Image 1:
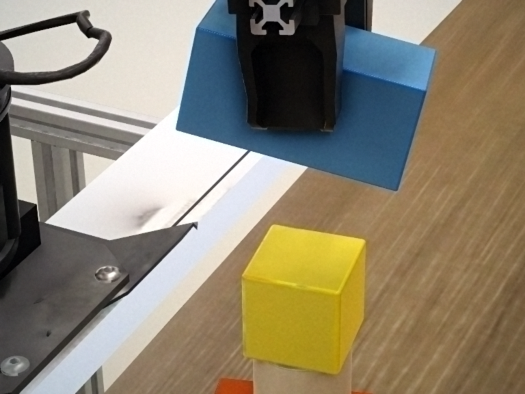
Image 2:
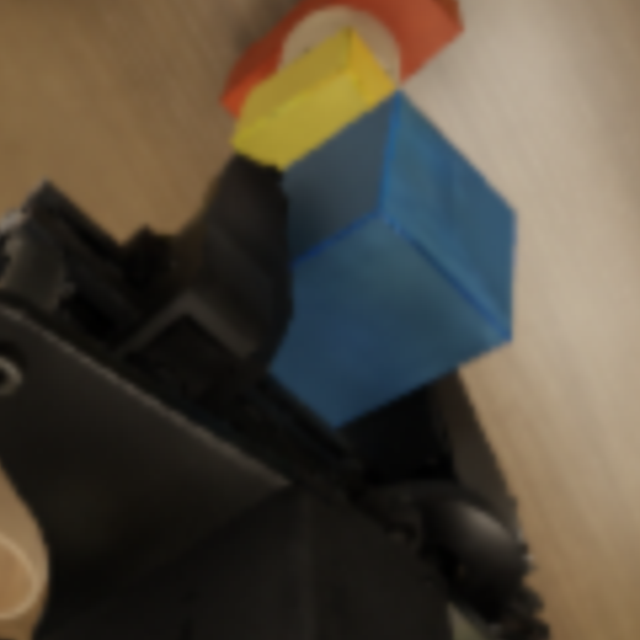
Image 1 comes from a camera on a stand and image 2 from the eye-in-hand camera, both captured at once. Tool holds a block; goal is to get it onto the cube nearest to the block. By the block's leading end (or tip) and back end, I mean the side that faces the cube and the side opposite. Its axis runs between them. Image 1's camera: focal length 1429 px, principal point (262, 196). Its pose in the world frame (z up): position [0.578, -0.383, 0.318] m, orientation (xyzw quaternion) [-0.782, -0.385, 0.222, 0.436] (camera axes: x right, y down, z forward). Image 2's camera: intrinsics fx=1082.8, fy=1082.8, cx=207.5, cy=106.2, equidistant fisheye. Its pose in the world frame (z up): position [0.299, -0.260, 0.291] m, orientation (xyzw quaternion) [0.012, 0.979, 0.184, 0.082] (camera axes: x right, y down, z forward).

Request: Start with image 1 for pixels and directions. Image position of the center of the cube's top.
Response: (305, 256)
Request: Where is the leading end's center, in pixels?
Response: (295, 138)
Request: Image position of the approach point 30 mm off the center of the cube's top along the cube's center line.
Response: (305, 166)
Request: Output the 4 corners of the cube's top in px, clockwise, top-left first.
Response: (270, 222), (368, 238), (341, 294), (239, 276)
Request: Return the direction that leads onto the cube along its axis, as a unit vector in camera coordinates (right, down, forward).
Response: [0.01, 0.85, 0.52]
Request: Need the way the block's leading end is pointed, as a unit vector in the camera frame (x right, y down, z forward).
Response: [-0.20, 0.86, 0.48]
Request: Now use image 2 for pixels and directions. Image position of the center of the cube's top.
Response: (326, 159)
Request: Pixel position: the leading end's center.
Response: (321, 239)
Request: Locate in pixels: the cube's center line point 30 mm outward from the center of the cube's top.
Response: (317, 227)
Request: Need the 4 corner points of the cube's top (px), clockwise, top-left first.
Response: (226, 142), (344, 64), (427, 176), (310, 247)
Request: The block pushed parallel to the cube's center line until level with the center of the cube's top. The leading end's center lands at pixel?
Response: (333, 148)
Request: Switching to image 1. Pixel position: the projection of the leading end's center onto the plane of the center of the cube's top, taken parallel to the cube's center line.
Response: (295, 257)
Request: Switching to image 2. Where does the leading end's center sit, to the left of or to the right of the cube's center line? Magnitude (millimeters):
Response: 1 mm right
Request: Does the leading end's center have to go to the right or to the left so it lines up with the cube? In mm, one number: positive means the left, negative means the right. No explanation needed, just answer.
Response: 1
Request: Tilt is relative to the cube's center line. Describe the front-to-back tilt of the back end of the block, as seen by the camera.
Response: Leaning away from the camera
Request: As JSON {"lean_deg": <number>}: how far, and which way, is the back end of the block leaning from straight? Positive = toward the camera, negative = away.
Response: {"lean_deg": -12}
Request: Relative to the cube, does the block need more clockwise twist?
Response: Yes.
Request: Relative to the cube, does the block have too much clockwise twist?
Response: No.
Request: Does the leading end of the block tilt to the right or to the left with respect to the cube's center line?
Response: right
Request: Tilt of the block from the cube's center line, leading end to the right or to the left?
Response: right
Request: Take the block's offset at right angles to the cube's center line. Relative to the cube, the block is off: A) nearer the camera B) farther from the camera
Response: A
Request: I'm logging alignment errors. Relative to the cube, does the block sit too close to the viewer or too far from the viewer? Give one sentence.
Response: It sits too close to the viewer.
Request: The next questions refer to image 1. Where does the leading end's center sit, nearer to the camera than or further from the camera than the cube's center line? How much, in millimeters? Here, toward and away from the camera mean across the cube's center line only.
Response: 1 mm nearer
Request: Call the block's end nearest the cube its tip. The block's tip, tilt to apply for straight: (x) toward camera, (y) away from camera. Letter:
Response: y
